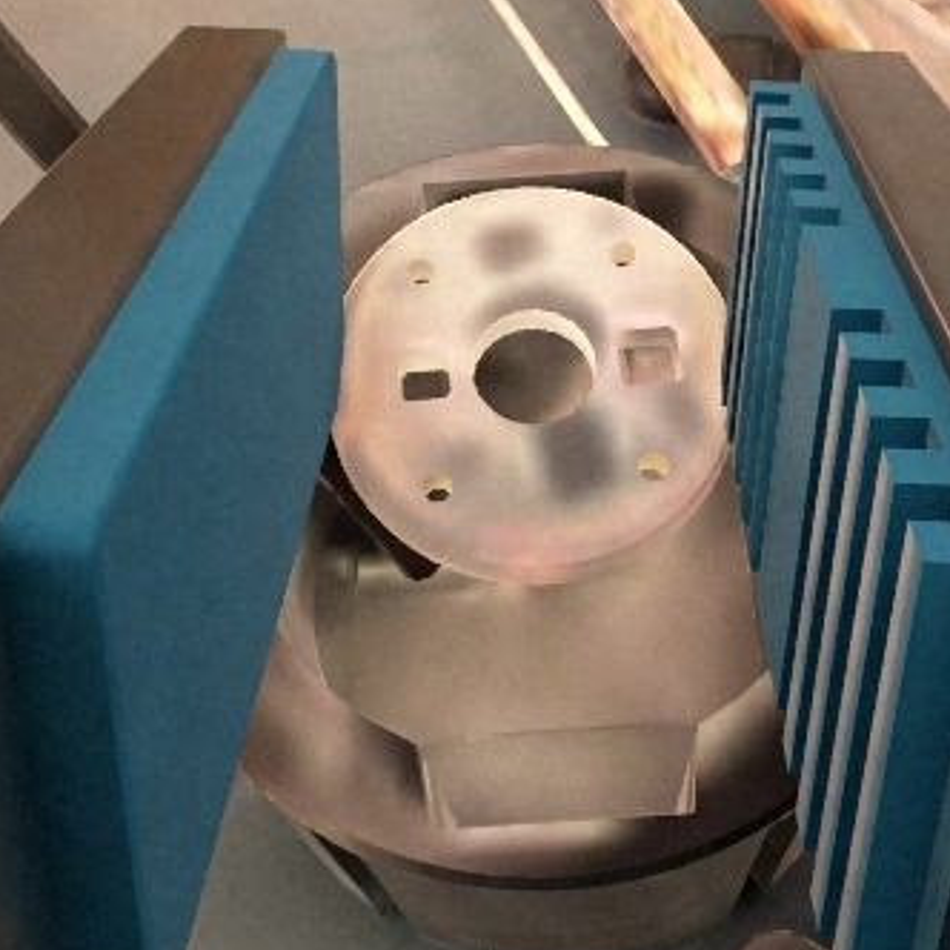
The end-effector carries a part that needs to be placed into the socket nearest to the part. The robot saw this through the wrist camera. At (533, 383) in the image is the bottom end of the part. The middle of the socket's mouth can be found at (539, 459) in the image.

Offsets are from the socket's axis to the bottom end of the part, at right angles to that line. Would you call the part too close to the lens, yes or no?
No

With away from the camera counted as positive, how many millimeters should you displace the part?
-4 mm

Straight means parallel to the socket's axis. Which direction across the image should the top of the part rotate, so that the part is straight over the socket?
Left

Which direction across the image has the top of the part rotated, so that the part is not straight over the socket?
Right

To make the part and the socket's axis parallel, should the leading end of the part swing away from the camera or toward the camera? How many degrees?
Toward, 5.8 deg
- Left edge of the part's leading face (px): (328, 400)
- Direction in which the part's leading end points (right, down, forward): [-0.01, 0.44, 0.90]
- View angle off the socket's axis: 25.1 deg
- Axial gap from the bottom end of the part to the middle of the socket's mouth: 2 mm
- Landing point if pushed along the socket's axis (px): (535, 401)
